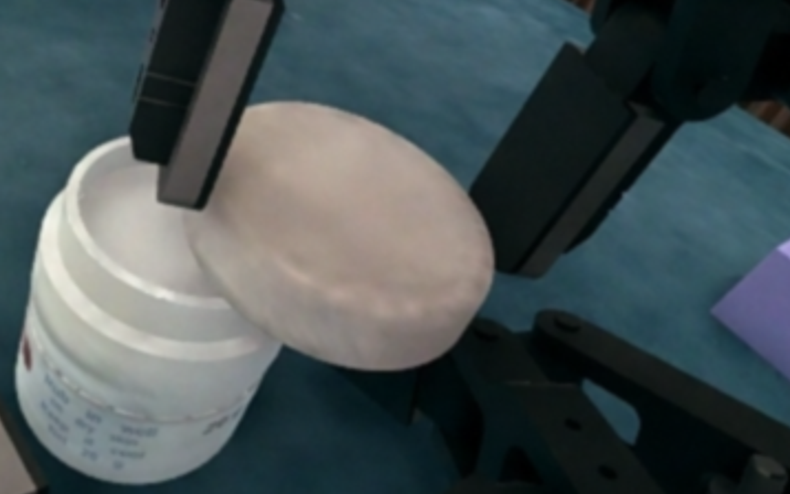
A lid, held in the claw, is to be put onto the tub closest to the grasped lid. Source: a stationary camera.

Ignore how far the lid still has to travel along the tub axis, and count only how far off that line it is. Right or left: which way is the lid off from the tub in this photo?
It's off to the right.
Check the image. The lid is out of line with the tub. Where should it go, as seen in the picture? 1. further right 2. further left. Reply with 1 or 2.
2
